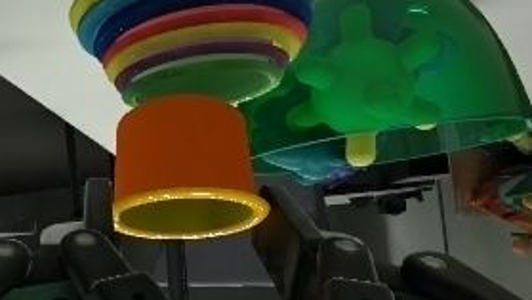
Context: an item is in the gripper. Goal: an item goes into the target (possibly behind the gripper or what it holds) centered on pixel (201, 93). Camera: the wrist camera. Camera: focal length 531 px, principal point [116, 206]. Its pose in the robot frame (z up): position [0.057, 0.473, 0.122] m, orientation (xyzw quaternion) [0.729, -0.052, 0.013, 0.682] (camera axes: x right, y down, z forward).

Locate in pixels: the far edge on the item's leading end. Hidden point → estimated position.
[182, 145]
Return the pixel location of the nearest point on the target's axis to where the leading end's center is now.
[204, 123]
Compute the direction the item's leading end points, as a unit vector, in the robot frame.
[0.07, -0.23, -0.97]
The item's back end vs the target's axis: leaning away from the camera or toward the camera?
Toward
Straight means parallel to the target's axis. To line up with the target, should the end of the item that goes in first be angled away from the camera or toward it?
toward
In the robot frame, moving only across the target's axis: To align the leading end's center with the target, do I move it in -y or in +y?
-y
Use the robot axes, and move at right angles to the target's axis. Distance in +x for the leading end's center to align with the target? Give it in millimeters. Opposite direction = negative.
9
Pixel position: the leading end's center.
[179, 121]
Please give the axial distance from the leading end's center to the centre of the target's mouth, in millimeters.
11 mm
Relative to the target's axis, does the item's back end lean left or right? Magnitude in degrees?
Left, 2 degrees
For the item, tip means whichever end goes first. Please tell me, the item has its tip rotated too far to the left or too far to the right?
Too far to the right.
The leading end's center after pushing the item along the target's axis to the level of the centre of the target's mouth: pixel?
[176, 89]
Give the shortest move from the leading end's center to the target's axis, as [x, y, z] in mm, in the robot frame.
[8.9, -7.6, 0.0]
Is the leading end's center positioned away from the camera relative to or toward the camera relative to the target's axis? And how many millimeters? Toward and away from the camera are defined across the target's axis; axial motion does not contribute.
Can't tell exactly from this view: probably between 16 mm toward and 5 mm toward. I'd look again from closer, or from another side.
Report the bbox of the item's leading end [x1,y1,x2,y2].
[119, 91, 241, 145]
